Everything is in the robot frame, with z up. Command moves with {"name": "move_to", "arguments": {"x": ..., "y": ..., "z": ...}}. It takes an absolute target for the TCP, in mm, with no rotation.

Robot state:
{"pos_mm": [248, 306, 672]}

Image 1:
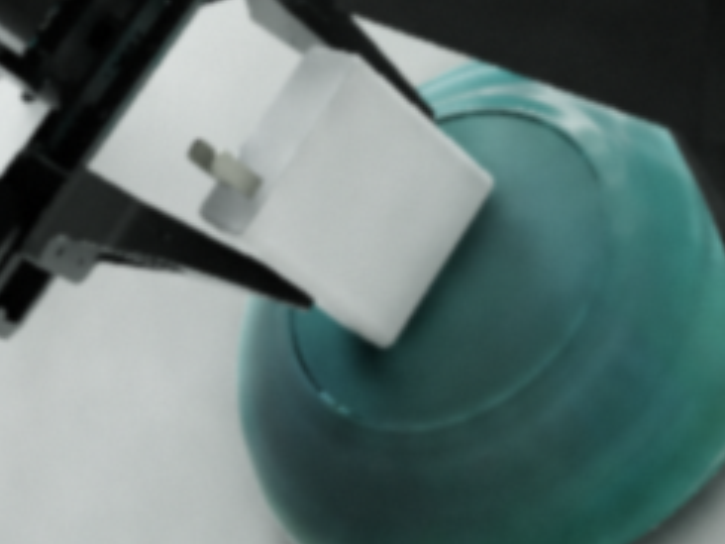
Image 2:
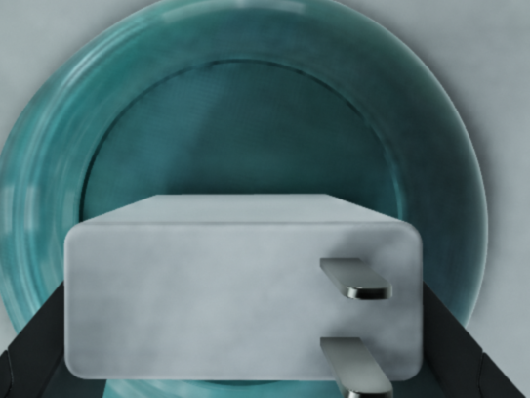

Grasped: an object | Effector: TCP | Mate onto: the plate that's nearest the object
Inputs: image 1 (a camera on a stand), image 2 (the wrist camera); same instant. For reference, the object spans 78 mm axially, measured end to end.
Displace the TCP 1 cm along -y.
{"name": "move_to", "arguments": {"x": 248, "y": 296, "z": 672}}
